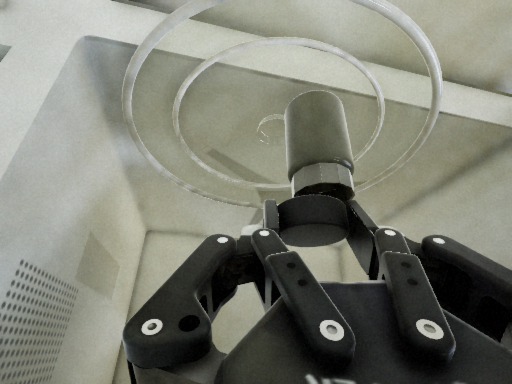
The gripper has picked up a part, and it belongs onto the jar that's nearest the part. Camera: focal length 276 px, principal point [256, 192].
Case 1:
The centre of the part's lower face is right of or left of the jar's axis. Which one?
left
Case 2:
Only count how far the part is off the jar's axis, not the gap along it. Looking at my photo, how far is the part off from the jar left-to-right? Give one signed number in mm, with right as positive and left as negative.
-9.1 mm
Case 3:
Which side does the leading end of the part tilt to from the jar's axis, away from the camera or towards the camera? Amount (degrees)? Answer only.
1° towards
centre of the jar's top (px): [323, 198]
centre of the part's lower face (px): [308, 210]
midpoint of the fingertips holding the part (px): [308, 216]
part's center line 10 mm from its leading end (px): [310, 225]
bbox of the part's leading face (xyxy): [273, 193, 345, 223]
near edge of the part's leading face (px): [306, 193]
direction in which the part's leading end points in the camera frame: [0.01, -0.88, 0.48]
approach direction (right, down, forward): [0.02, -0.87, 0.49]
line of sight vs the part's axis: 65°
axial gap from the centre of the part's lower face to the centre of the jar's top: 0.63 cm
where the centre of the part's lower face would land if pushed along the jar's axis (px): [308, 200]
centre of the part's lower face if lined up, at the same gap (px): [324, 207]
